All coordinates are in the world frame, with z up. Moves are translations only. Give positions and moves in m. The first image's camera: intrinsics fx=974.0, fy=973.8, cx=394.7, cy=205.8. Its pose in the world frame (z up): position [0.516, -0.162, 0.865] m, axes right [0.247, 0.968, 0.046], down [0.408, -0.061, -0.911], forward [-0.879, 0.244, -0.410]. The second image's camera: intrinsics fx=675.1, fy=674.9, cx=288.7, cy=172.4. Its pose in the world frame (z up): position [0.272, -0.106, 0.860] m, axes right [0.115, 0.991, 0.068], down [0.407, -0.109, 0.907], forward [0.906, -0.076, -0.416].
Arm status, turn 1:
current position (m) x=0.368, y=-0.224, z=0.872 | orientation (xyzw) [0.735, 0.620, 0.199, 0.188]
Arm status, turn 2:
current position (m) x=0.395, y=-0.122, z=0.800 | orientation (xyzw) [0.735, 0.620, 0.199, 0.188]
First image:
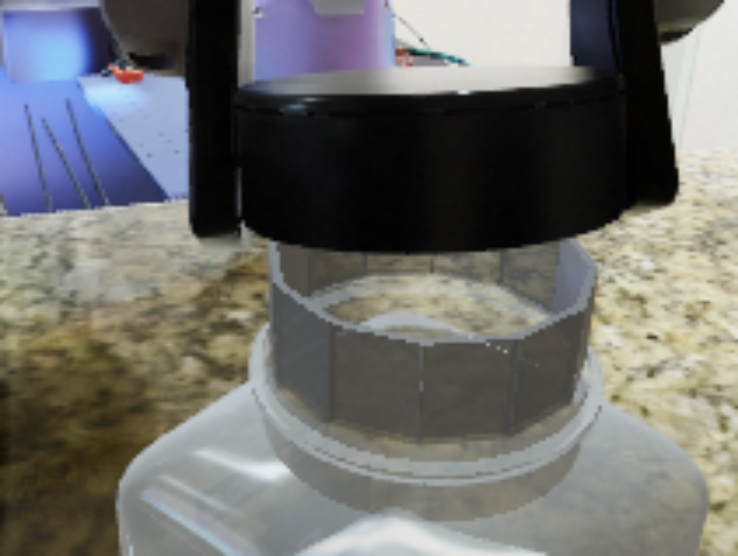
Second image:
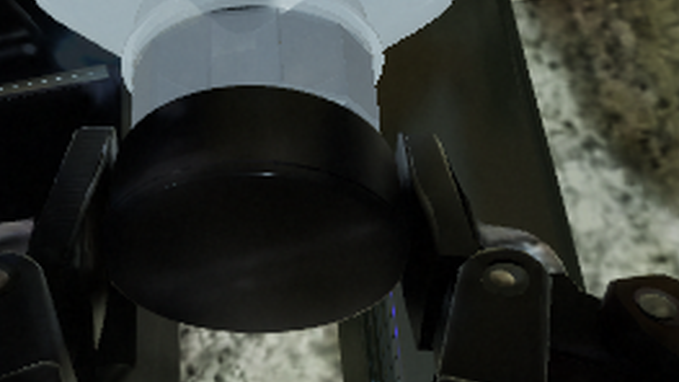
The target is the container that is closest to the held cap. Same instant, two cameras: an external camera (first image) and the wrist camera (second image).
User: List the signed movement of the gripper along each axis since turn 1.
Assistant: x=0.027, y=0.102, z=-0.072

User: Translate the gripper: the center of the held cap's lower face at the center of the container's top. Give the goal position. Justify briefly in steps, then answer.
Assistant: Now at x=0.395, y=-0.122, z=0.800
Move by x=0.000, y=0.000, z=-0.008
x: 0.395 + 0.000 = 0.395
y: -0.122 + 0.000 = -0.122
z: 0.800 - 0.008 = 0.792
Answer: x=0.395, y=-0.122, z=0.792
